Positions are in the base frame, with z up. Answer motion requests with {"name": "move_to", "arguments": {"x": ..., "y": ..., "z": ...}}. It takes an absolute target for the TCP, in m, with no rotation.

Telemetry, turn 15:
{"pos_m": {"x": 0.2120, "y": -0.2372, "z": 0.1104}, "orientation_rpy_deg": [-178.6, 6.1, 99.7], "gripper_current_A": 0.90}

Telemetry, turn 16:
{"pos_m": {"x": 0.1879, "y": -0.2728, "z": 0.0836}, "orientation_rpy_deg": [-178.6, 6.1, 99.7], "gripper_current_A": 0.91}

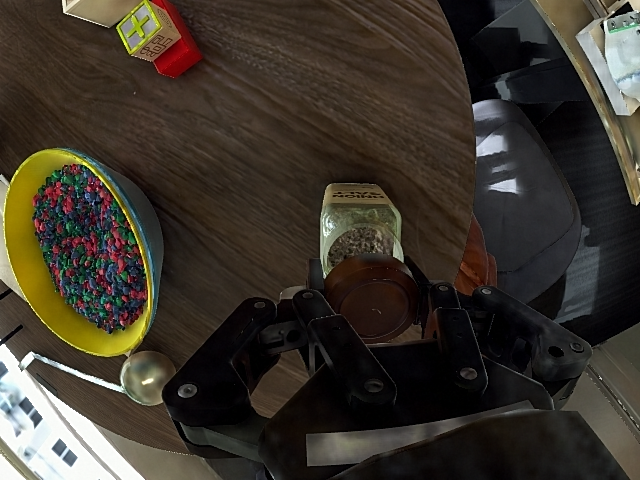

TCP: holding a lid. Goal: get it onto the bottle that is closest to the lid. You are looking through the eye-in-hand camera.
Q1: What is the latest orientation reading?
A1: [-178.6, 6.1, 99.7]
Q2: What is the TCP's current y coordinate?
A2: -0.2728
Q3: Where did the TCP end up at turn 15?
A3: {"x": 0.2120, "y": -0.2372, "z": 0.1104}
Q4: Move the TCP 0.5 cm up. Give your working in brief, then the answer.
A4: Now at {"x": 0.1879, "y": -0.2728, "z": 0.0836}
Move by {"x": 0.0000, "y": 0.0000, "z": 0.0050}
x: 0.1879 + 0.0000 = 0.1879
y: -0.2728 + 0.0000 = -0.2728
z: 0.0836 + 0.0050 = 0.0886
Answer: {"name": "move_to", "arguments": {"x": 0.1879, "y": -0.2728, "z": 0.0886}}
